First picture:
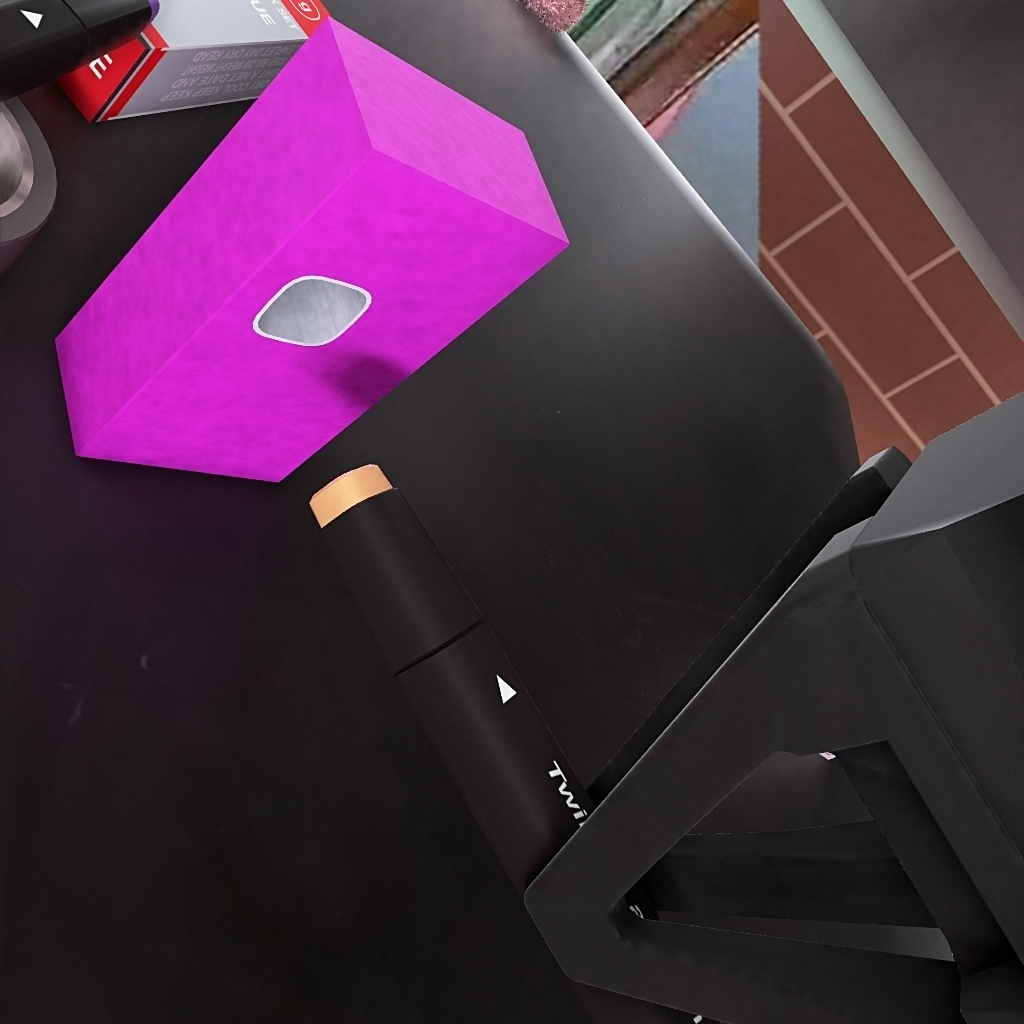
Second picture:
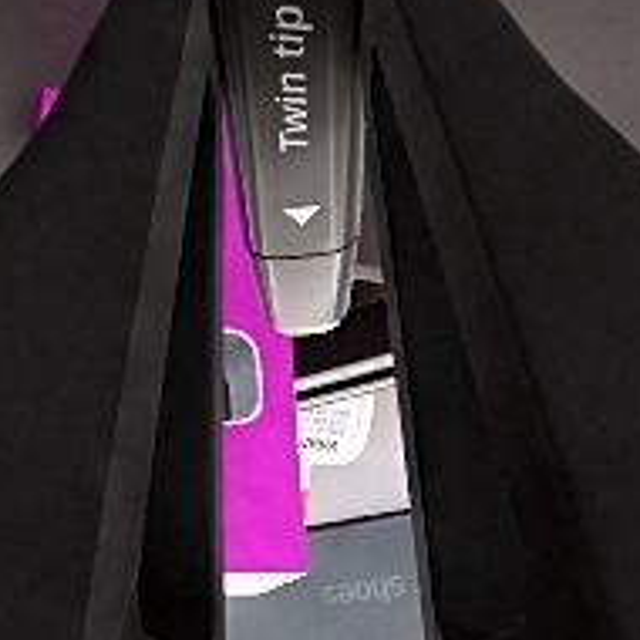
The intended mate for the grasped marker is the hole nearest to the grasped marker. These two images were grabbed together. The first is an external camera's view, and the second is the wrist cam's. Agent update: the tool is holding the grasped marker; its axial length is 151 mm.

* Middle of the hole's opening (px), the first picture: (312, 312)
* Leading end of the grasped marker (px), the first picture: (341, 481)
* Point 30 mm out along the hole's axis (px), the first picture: (357, 463)
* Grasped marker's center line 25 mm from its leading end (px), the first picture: (422, 618)
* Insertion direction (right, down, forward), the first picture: [-0.31, -0.88, 0.35]
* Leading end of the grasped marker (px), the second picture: (304, 302)
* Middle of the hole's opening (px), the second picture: (212, 375)
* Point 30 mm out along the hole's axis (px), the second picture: (267, 310)
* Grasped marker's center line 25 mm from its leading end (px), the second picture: (299, 222)
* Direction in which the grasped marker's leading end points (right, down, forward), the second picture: [0.04, 0.55, 0.83]
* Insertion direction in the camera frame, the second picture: [-0.32, 0.53, 0.78]
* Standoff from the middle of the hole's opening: 33.7 mm
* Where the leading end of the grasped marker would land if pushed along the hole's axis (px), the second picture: (237, 377)
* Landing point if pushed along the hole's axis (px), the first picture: (292, 306)

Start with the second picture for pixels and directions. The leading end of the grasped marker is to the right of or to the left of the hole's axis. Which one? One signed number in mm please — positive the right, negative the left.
4.5

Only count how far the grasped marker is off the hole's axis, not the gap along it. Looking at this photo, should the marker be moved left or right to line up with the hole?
It should be moved left.

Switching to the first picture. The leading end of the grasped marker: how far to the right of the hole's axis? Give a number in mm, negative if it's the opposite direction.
-3.1

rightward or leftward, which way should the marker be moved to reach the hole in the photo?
rightward
